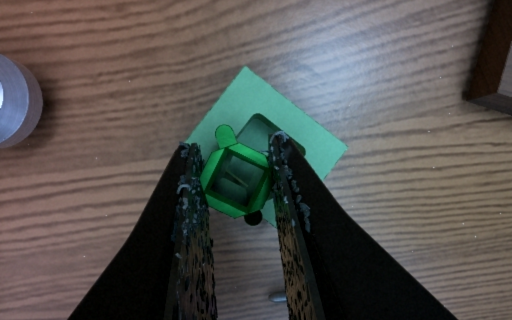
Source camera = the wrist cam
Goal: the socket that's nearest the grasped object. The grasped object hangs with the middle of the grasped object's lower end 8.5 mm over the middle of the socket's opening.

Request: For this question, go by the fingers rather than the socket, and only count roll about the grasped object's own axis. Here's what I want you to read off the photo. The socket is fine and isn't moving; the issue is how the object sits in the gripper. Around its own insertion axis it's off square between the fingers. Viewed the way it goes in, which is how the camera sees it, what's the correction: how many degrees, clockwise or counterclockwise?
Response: 32 degrees counterclockwise
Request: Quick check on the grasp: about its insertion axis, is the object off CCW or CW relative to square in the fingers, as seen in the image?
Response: CW
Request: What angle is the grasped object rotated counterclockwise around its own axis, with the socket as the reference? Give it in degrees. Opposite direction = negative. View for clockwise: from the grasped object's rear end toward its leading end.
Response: 12
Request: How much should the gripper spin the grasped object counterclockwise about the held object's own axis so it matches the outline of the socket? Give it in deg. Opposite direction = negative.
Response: -12
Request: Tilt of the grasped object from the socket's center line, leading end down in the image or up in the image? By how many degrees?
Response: 1° up
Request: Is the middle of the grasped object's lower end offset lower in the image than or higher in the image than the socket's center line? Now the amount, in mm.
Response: 6.0 mm lower
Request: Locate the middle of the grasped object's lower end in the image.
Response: (240, 171)
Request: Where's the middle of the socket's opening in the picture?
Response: (262, 156)
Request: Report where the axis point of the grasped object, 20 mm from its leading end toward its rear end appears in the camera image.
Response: (239, 174)
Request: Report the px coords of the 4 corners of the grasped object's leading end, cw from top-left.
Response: (225, 128), (282, 156), (255, 213), (197, 186)
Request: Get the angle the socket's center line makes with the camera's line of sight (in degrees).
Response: 4
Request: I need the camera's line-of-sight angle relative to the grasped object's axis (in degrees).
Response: 3
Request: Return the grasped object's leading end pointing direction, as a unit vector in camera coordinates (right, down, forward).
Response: [-0.03, -0.01, 1.00]
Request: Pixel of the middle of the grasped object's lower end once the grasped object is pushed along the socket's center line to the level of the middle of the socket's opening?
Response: (240, 170)
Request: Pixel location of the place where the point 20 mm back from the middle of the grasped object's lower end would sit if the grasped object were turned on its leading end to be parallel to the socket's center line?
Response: (239, 172)
